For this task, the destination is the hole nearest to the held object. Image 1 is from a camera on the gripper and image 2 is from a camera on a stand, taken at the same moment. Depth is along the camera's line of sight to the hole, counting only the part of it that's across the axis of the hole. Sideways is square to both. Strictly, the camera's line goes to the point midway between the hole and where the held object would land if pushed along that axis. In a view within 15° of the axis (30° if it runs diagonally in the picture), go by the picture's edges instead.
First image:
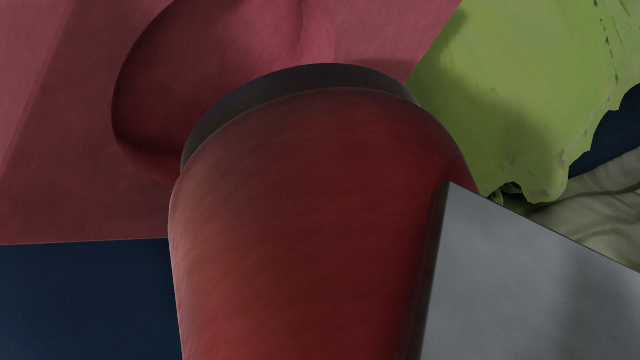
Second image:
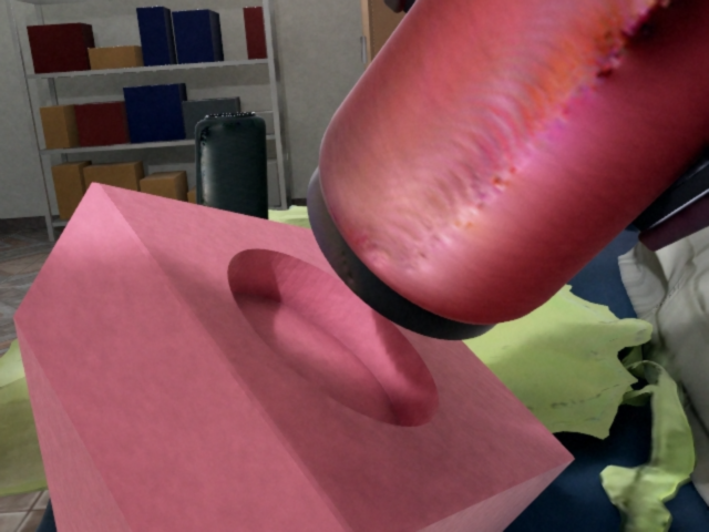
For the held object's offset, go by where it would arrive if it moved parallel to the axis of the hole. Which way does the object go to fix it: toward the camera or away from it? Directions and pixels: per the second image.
Toward the camera, 1 mm.

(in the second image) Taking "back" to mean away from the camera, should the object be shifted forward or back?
forward

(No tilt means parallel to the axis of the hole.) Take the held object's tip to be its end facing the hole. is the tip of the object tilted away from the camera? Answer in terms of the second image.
yes
